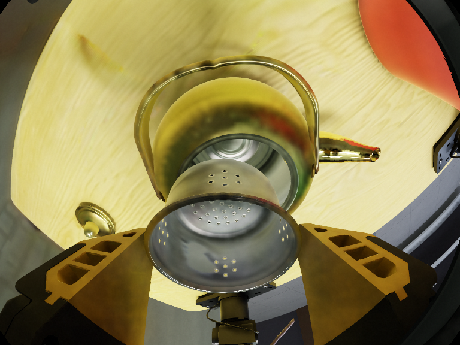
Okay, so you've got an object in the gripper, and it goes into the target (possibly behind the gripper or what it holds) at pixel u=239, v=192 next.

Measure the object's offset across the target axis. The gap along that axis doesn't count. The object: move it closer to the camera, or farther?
Closer
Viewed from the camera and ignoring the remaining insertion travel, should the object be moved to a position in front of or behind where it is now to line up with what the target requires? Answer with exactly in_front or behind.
in_front
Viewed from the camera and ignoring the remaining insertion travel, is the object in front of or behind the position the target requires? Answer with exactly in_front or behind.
behind
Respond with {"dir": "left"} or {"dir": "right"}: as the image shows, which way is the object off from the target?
{"dir": "left"}
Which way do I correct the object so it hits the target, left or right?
right
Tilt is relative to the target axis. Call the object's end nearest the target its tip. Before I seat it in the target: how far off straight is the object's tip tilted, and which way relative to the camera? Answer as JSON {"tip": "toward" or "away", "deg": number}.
{"tip": "away", "deg": 4}
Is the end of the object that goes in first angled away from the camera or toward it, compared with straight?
away
